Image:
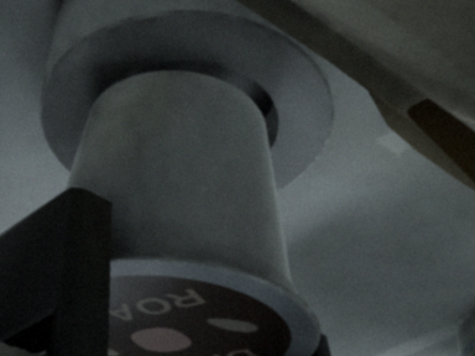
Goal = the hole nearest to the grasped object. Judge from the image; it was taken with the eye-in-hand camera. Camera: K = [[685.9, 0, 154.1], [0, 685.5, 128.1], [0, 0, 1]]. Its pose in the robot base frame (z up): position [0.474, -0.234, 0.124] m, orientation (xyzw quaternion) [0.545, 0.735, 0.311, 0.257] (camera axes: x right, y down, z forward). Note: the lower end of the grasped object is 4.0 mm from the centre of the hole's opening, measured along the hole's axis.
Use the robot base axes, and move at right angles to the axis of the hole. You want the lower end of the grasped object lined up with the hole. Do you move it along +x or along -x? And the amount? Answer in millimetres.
+x, 3 mm

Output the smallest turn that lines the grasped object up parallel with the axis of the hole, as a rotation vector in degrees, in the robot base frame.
[-1, -3, 0]

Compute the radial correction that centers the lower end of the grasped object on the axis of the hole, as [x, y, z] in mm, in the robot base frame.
[2.6, 2.7, 0.0]

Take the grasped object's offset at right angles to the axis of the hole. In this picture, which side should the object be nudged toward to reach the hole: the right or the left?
It should be nudged toward the right.

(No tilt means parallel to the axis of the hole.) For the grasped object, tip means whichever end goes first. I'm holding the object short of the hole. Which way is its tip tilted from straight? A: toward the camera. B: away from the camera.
A

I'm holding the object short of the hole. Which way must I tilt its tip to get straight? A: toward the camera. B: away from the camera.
B

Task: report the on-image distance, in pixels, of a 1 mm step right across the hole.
4.7

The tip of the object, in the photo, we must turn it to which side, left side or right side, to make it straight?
left

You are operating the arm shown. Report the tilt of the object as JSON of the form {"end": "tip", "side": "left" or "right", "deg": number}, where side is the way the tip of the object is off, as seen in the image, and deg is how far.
{"end": "tip", "side": "right", "deg": 2.1}

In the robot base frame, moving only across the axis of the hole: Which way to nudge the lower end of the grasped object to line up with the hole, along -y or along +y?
+y

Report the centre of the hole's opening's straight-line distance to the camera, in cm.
14.8 cm

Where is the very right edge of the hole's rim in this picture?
(278, 130)

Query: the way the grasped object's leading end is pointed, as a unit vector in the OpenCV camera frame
[0.07, -0.76, 0.64]

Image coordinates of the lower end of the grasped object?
(176, 131)

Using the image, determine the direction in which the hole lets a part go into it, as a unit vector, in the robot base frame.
[0.00, 0.00, -1.00]

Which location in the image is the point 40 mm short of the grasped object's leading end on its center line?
(163, 312)

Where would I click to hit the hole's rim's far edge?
(183, 185)

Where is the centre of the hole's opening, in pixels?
(184, 128)

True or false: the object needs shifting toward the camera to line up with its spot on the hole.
False

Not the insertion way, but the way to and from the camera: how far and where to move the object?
3 mm farther from the camera

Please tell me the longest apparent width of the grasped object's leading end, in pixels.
180 px

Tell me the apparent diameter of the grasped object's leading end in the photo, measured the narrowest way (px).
114 px

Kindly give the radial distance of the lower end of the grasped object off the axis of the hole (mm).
4 mm
